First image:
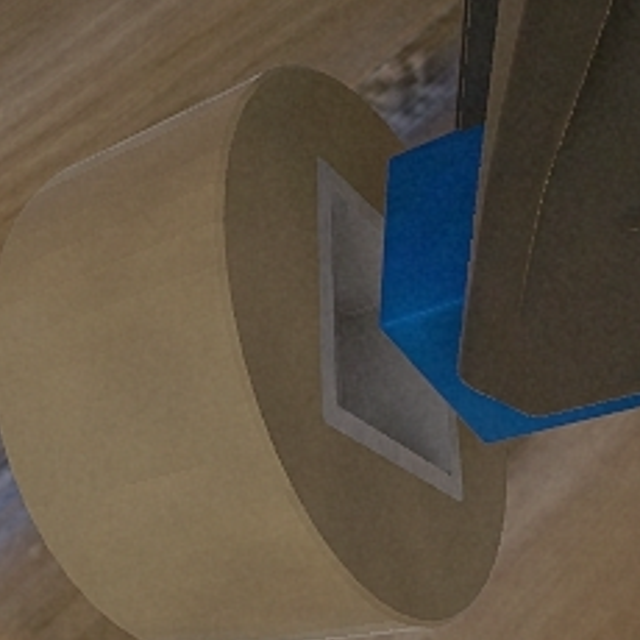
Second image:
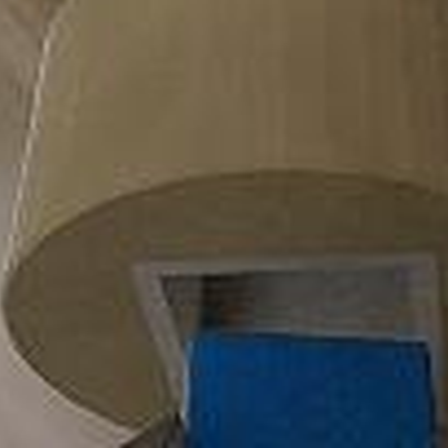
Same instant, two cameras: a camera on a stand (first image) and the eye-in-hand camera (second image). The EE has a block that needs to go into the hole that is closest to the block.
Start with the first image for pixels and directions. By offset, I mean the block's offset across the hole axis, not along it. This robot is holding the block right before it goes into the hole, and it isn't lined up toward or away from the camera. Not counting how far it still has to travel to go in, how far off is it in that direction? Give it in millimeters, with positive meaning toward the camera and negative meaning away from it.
+2.7 mm

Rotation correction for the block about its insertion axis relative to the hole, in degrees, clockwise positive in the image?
-12

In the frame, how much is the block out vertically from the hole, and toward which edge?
2.4 mm, toward the top edge

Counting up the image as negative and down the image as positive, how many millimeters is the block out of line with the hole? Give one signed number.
-2.4 mm

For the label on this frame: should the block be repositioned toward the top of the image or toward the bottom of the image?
Bottom
